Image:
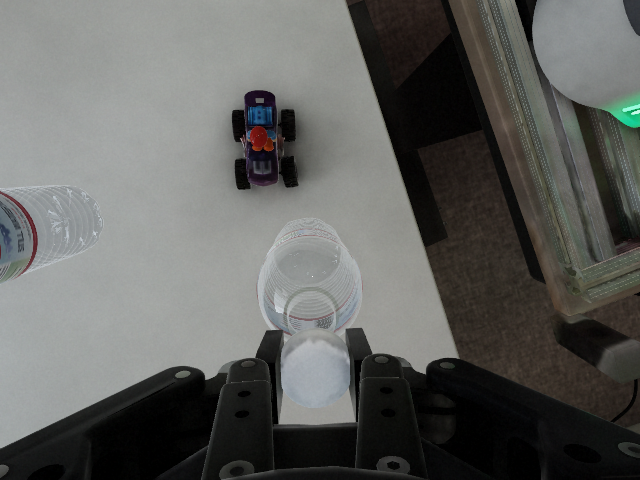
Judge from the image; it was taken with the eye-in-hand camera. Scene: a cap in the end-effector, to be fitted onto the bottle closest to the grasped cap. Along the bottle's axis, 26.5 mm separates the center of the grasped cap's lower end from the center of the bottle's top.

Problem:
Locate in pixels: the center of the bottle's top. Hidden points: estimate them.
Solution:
(311, 322)

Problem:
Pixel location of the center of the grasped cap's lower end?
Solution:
(314, 361)

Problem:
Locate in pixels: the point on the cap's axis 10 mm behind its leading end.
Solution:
(315, 372)

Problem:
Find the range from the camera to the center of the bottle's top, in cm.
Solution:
18.8 cm

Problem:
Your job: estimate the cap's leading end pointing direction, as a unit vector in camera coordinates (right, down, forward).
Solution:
[-0.03, -0.09, 1.00]

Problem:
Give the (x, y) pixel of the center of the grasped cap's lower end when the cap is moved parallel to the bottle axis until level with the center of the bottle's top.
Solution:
(313, 335)

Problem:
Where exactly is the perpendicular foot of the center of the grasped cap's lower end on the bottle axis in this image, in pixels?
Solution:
(313, 346)

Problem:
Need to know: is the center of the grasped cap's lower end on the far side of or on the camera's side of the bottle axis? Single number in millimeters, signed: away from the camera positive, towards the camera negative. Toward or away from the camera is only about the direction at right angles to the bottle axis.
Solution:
6.7

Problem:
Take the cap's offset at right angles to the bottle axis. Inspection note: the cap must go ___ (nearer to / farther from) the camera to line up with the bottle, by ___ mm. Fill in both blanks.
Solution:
Nearer to, 6.7 mm
